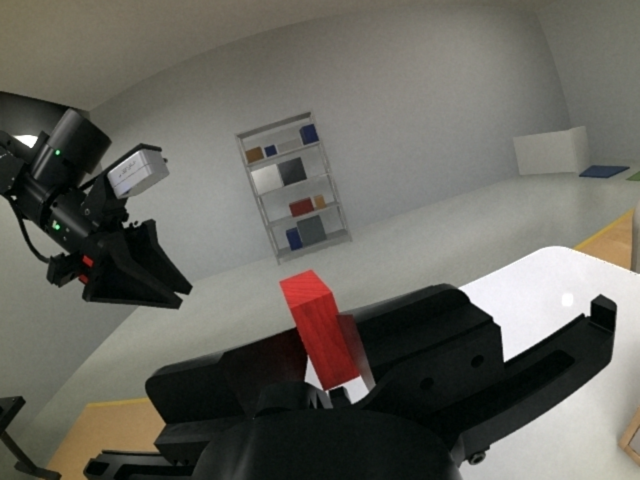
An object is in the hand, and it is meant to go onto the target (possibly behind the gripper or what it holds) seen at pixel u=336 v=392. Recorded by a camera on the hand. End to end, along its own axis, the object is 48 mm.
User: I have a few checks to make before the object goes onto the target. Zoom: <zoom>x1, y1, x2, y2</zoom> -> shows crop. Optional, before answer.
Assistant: <zoom>250, 290, 390, 430</zoom>
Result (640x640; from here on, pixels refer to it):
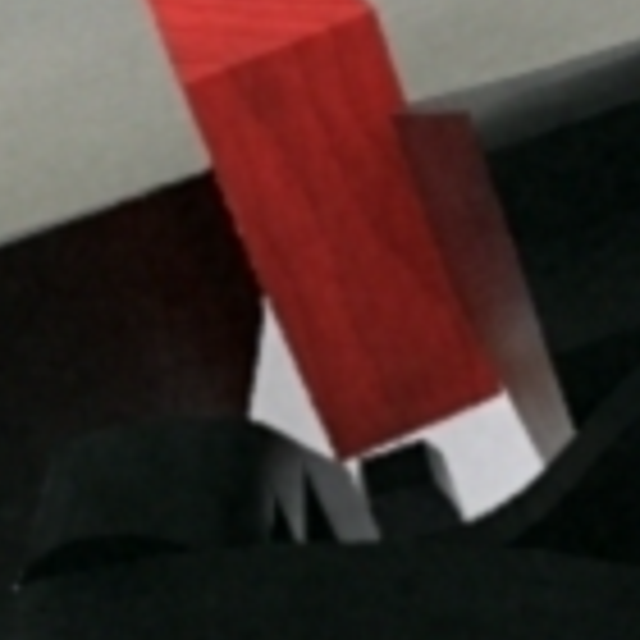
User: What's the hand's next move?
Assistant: Turn the object 13° clockwise, as seen from its top. Shift the object 0.0029 m left. Then push it straight on.
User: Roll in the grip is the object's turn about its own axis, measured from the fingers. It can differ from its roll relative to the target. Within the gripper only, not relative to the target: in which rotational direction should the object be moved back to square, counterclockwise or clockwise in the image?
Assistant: Clockwise
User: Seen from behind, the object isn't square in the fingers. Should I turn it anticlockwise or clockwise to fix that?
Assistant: clockwise
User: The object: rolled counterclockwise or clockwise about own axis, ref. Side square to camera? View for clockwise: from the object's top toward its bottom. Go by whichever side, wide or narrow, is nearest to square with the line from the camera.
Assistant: Counterclockwise
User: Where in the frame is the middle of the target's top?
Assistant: [396, 467]
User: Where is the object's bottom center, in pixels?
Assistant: [370, 337]
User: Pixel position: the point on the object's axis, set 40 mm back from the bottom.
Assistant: [261, 48]
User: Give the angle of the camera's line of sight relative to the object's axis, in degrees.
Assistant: 54°
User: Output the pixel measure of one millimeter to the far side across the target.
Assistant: 5.2
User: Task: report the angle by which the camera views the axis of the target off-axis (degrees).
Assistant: 47°
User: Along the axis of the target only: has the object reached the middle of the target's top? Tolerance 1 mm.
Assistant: No
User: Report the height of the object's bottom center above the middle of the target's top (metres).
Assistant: 0.0216 m
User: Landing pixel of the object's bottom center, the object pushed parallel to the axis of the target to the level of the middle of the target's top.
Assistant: [418, 460]
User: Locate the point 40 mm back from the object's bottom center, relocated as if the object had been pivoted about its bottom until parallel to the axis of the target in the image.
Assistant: [263, 52]
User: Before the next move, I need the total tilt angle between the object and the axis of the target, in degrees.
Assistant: 2°
